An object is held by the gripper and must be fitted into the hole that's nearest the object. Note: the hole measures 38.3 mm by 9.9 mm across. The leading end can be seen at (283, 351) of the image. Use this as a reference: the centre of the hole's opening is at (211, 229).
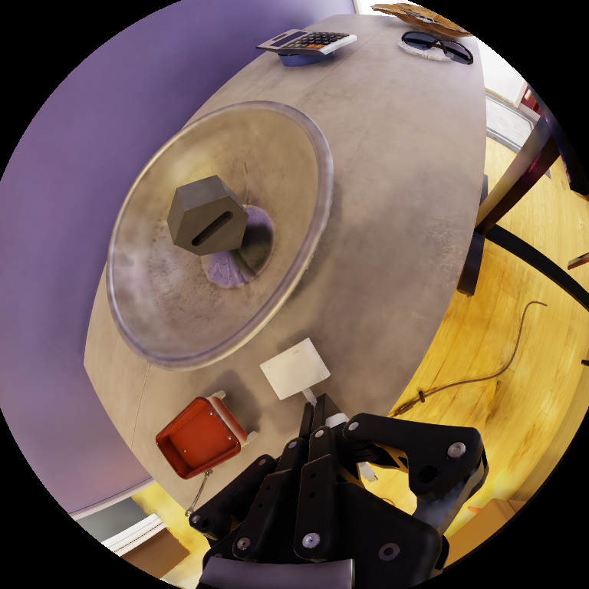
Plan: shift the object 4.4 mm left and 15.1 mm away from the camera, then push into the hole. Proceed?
No. That move goes the wrong way. Swing the object's rear end 5° toward the camera, pivoting on its leading end. Move the object 4.4 mm left and 15.1 mm toward the camera. Then slide it straight in.
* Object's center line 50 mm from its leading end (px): (322, 417)
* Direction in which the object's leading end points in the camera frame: [-0.50, -0.84, 0.19]
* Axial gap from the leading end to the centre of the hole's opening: 97.1 mm
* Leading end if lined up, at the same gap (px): (275, 353)
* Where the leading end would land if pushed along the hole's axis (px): (222, 237)
